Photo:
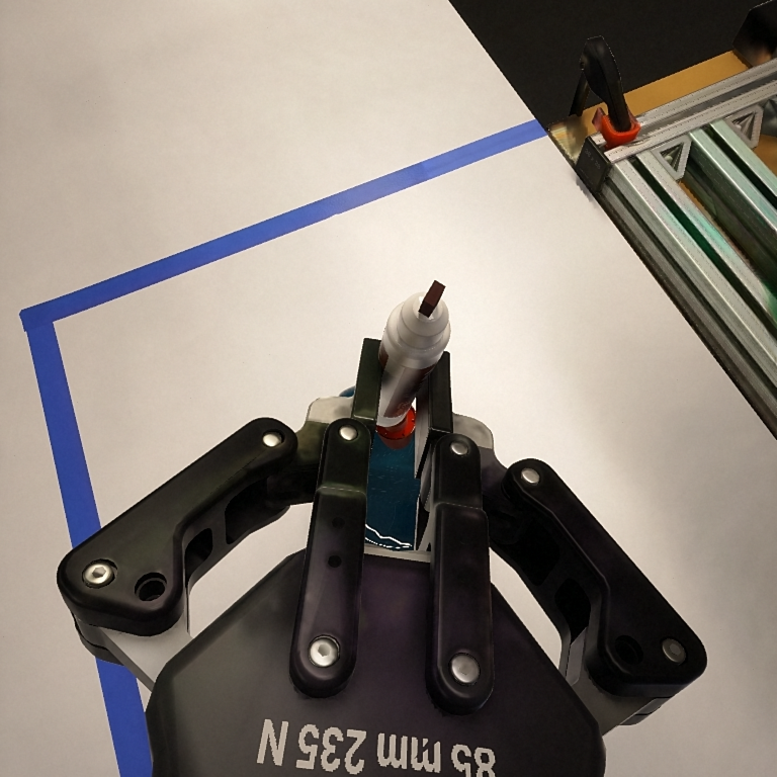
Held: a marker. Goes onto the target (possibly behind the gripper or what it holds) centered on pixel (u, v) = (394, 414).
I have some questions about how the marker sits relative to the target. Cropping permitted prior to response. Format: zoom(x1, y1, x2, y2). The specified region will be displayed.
zoom(320, 350, 430, 460)
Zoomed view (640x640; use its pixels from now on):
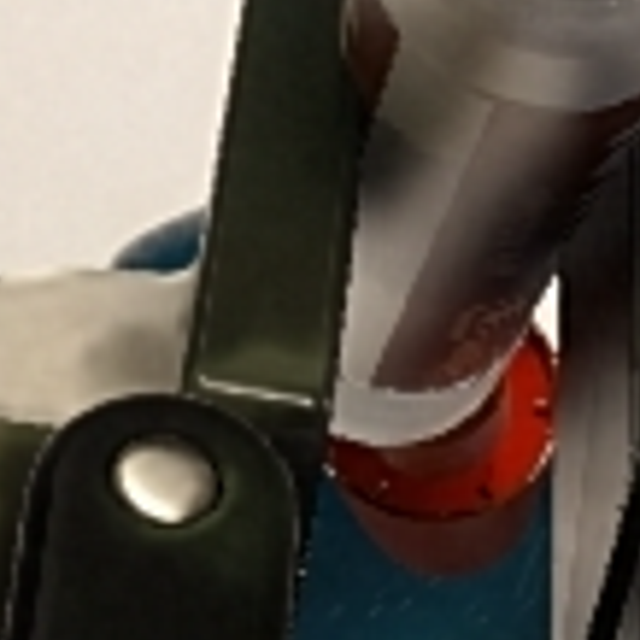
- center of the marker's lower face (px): x=383, y=320
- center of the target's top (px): x=431, y=372
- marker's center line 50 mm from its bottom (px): x=469, y=122
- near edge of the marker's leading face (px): x=398, y=445
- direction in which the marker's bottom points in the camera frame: [-0.10, 0.25, 0.96]
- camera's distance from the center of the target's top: 24.0 cm
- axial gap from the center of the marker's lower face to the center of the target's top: 2 mm
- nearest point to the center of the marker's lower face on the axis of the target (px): x=430, y=361
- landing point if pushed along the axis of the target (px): x=385, y=331
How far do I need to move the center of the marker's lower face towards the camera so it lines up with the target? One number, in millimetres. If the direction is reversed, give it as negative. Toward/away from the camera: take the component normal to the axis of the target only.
+4
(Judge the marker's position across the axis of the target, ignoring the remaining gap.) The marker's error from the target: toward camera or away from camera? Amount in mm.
Away from camera, 4 mm.
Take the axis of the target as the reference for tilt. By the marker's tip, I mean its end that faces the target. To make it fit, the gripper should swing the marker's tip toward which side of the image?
Right
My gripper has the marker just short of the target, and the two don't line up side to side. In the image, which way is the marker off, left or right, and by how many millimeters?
Left, 3 mm
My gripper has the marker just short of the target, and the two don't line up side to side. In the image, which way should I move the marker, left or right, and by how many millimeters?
Right, 3 mm
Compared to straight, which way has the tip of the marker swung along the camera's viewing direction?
Away from the camera
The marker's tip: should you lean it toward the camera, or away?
toward
